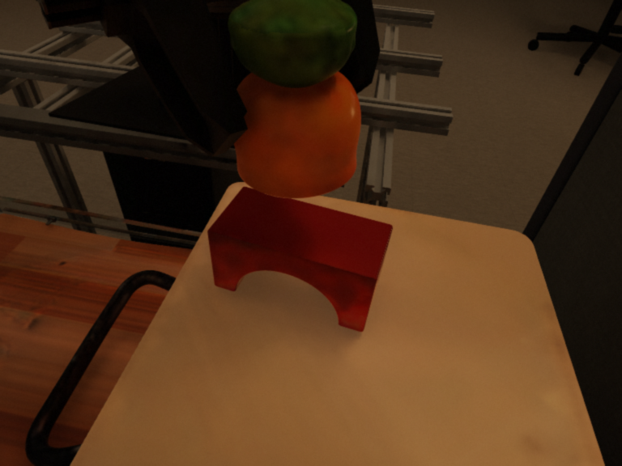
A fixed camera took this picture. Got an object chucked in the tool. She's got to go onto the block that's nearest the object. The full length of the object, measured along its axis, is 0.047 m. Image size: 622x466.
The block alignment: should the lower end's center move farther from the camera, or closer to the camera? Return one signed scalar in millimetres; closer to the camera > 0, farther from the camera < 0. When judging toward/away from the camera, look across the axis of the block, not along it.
-0.4

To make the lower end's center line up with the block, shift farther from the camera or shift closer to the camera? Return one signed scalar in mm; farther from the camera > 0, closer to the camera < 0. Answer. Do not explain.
0.4

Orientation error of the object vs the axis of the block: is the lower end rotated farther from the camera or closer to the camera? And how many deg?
0.0 degrees

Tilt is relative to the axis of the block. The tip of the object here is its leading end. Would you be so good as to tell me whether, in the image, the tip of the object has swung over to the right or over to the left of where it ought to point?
It has swung 3.6° over to the right.

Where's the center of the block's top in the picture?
(302, 227)

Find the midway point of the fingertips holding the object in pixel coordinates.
(296, 119)

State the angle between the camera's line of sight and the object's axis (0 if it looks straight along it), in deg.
57.0 degrees

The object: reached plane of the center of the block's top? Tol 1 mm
No

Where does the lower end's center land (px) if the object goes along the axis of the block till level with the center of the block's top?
(294, 227)

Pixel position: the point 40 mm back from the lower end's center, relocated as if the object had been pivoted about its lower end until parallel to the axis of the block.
(303, 25)

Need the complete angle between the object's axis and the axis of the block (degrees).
3.6 degrees
